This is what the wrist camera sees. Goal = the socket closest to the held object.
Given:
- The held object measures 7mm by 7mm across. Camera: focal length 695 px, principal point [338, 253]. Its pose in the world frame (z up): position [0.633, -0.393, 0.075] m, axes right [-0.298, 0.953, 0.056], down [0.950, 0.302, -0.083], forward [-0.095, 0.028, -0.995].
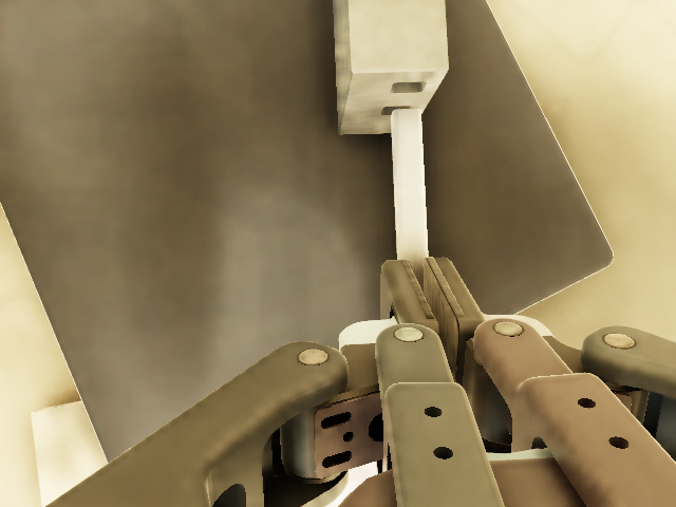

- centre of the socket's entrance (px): [396, 110]
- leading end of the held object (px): [405, 113]
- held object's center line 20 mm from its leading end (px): [409, 191]
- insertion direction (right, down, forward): [-0.04, -1.00, 0.08]
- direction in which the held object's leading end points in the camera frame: [-0.04, -1.00, 0.09]
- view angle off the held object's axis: 74°
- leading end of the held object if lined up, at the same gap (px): [397, 113]
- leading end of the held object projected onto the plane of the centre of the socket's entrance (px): [405, 110]
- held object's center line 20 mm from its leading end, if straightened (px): [409, 191]
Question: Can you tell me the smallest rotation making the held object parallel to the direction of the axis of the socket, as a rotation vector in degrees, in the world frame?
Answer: [0, 0, 0]
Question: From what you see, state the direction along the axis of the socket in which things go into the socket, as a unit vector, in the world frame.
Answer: [-0.94, -0.34, 0.00]
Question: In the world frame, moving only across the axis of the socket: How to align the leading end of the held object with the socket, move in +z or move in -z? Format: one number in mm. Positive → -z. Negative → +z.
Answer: 0.2
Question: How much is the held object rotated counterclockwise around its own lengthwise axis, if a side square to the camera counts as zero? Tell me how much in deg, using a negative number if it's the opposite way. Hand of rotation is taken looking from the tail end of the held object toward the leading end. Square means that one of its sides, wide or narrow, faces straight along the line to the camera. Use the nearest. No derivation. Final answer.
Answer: -9
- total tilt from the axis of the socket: 0°
